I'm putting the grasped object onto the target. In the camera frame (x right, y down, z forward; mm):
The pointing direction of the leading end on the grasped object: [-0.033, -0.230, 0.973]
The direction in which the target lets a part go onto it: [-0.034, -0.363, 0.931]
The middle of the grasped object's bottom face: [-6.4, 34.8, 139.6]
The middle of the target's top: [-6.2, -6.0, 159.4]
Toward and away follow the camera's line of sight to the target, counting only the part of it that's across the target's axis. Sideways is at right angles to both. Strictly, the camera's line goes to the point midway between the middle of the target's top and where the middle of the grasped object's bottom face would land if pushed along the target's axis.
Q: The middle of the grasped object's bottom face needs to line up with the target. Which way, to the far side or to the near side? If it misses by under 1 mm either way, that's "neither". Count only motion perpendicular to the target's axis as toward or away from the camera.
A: near side

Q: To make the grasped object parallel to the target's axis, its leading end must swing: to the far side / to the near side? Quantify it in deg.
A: near side, 8.0°

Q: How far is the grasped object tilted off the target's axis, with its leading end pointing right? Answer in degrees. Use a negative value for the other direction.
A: 0.2

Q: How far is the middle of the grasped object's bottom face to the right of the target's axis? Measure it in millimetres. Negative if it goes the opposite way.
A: -1
